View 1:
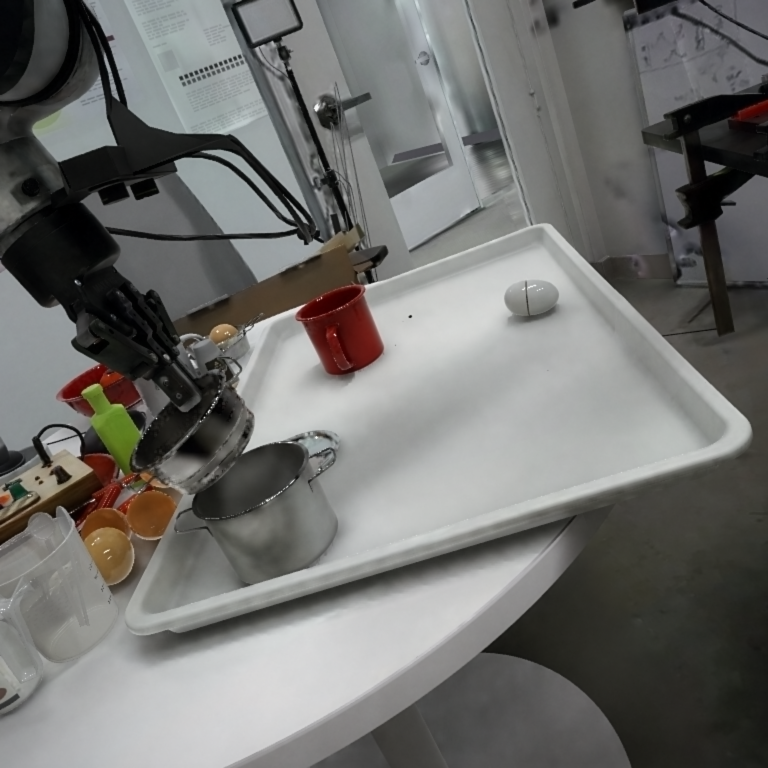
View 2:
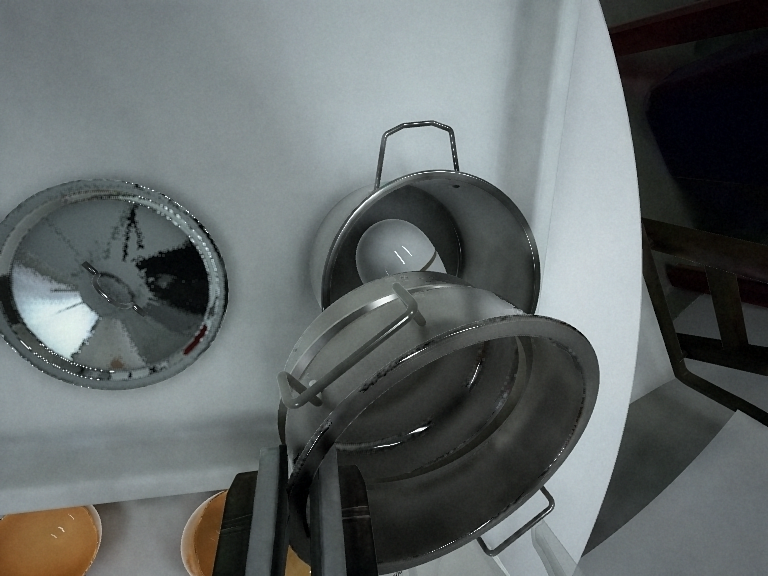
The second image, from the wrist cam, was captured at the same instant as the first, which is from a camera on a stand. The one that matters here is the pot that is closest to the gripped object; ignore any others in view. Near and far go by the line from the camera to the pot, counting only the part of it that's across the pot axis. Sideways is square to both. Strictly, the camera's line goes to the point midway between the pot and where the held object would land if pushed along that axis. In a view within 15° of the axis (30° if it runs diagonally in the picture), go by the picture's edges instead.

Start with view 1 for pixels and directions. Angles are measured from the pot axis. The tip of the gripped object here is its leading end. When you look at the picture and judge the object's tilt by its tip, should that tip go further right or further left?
The tip should go further left.
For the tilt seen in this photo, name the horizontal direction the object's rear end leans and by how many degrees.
Left, 19°
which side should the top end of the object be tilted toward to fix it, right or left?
right
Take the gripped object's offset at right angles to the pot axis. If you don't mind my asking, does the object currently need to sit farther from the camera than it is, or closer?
closer
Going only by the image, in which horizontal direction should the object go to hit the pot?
Rightward
